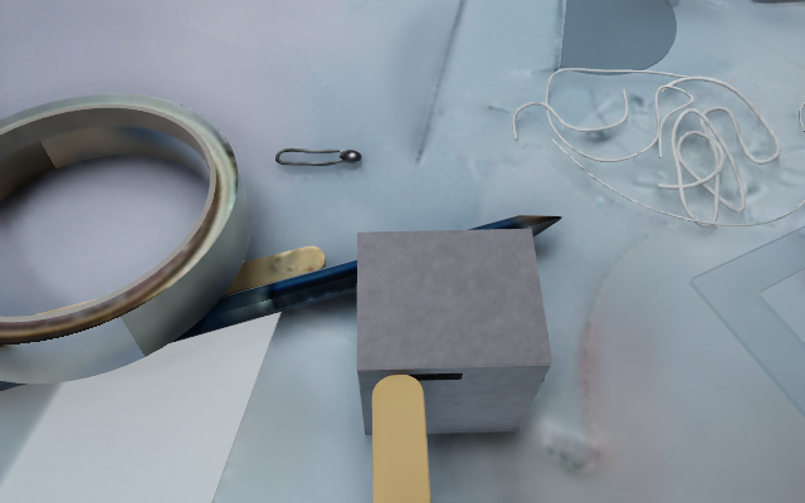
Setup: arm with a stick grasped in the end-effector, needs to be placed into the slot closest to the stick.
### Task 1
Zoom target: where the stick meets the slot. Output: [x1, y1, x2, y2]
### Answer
[260, 243, 520, 503]
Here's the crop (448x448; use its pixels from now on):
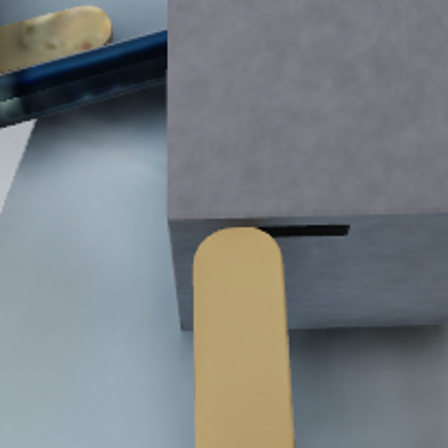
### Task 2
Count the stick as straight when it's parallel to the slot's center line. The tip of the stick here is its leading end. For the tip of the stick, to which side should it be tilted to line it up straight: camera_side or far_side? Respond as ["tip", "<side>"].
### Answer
["tip", "camera_side"]
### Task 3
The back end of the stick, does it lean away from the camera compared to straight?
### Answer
No
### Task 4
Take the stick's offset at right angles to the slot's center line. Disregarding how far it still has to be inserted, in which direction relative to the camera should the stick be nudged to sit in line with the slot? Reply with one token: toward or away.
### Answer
away
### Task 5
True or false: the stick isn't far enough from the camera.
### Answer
True
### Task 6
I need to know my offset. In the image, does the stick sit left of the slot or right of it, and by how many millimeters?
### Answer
Left of it, 6.9 mm
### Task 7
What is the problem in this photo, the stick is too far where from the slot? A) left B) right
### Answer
A
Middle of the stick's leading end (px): (237, 230)
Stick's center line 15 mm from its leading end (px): (241, 362)
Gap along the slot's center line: 0.09 cm
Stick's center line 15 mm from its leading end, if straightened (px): (240, 368)
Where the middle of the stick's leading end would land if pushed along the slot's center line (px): (236, 222)
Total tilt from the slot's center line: 6.2°
